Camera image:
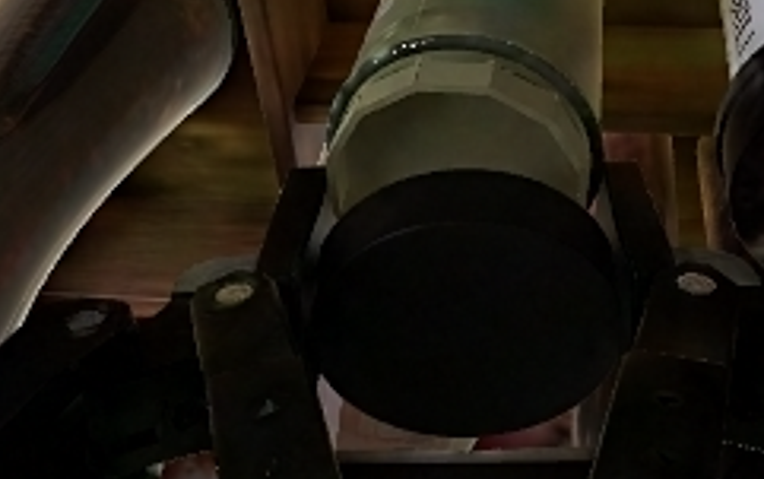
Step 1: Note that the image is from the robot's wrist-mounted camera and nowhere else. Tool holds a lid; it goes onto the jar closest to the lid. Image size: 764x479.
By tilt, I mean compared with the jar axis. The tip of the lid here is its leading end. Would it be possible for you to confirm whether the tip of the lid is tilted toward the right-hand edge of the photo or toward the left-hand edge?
It is tilted toward the left-hand edge.

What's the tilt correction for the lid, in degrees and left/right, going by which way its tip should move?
8° right

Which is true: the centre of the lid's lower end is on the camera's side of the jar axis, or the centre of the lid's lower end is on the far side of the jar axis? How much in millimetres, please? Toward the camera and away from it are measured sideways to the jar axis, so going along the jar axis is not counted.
Far side, 13 mm

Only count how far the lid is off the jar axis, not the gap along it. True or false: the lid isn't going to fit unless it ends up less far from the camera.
True

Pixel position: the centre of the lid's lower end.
(465, 286)

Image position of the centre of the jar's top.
(455, 194)

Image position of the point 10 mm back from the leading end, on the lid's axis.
(466, 331)

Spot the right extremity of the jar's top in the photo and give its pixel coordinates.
(587, 219)

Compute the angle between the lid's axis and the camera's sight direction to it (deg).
45°

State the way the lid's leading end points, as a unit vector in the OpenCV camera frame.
[-0.01, -0.59, 0.81]

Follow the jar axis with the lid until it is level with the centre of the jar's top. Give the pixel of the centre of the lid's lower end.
(470, 254)
